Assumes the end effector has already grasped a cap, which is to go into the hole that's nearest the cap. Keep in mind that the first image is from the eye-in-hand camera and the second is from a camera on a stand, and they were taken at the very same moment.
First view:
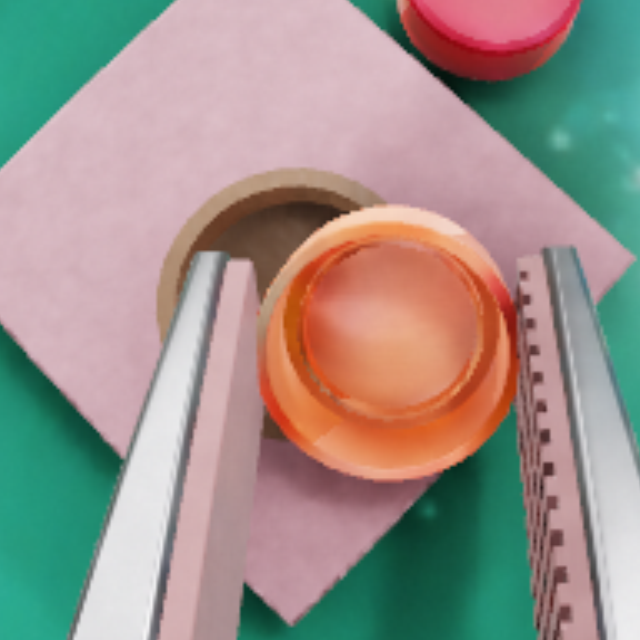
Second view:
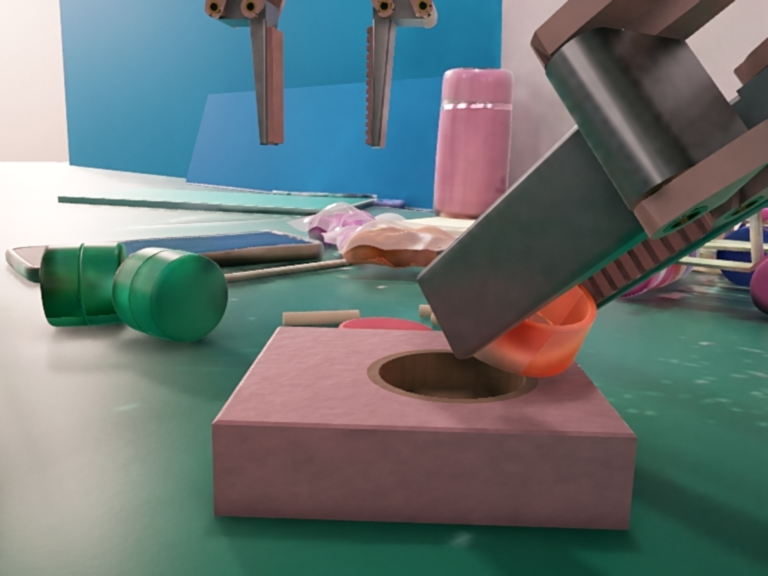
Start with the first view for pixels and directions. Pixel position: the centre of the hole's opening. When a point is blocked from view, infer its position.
(291, 300)
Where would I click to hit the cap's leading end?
(391, 324)
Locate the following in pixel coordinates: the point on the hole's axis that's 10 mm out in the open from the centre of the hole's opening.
(285, 289)
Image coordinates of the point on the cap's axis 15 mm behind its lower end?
(390, 354)
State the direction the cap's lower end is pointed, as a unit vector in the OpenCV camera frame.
[0.00, -0.10, 1.00]
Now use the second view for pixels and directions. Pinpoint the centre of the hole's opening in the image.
(451, 373)
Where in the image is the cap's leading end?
(506, 337)
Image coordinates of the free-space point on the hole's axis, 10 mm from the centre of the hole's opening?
(452, 331)
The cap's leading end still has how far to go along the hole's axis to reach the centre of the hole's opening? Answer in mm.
7.1 mm
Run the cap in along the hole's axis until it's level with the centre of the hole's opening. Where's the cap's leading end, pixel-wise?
(504, 366)
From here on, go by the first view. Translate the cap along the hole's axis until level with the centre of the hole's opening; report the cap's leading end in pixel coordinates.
(391, 331)
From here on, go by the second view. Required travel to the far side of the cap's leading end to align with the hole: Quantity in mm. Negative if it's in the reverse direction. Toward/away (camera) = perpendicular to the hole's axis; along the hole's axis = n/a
-8.1
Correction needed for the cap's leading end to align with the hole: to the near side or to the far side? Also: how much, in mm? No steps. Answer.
near side, 8.1 mm
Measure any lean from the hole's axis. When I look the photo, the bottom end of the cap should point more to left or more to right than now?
right
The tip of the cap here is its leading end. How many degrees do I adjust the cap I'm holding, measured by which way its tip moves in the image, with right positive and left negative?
16°
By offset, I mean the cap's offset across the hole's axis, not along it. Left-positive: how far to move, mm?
12.3 mm
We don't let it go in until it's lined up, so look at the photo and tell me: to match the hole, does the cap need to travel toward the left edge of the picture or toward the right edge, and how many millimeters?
Toward the left edge, 12.3 mm
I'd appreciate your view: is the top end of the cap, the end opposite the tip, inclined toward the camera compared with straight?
Yes
